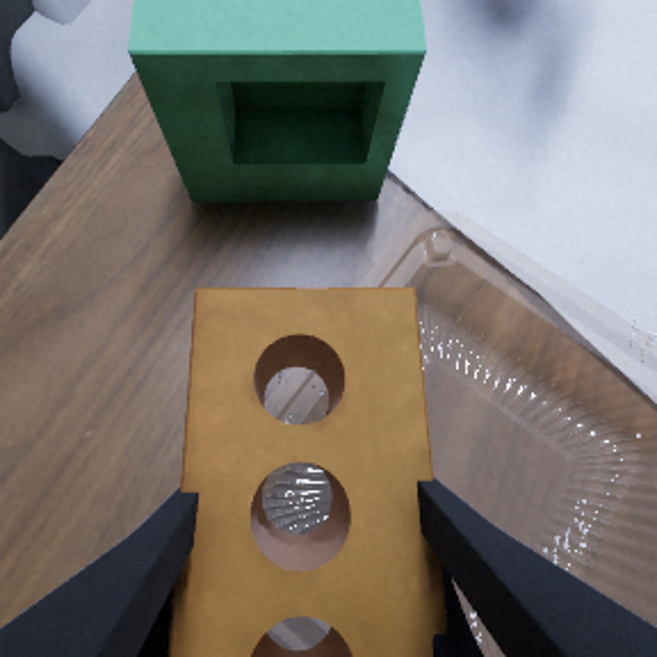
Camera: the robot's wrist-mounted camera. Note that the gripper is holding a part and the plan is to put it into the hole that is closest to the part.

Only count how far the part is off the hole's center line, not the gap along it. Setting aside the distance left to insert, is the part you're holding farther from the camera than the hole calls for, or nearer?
Nearer

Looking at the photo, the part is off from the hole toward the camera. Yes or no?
Yes

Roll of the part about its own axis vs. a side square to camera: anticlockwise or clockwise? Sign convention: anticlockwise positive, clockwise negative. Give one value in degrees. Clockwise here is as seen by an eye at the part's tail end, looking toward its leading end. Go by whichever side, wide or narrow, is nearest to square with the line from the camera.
-2

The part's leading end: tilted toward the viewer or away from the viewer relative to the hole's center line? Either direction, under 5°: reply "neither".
neither

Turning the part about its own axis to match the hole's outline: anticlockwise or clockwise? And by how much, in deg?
1° anticlockwise

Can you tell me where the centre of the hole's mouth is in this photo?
(300, 127)

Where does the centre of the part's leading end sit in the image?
(303, 312)

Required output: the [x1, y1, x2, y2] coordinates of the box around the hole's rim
[214, 81, 385, 164]

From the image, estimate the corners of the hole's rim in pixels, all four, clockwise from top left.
(214, 81), (385, 81), (365, 163), (233, 164)

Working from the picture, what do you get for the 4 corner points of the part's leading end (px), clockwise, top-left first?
(194, 285), (416, 285), (381, 331), (219, 331)

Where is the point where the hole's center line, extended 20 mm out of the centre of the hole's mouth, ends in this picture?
(301, 175)

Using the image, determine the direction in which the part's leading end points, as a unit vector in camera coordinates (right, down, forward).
[-0.01, -0.96, 0.29]

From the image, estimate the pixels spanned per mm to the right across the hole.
2.8

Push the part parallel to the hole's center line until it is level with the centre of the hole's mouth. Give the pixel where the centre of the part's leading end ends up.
(298, 100)

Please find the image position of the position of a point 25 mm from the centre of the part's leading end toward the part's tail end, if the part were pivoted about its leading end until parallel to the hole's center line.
(305, 400)
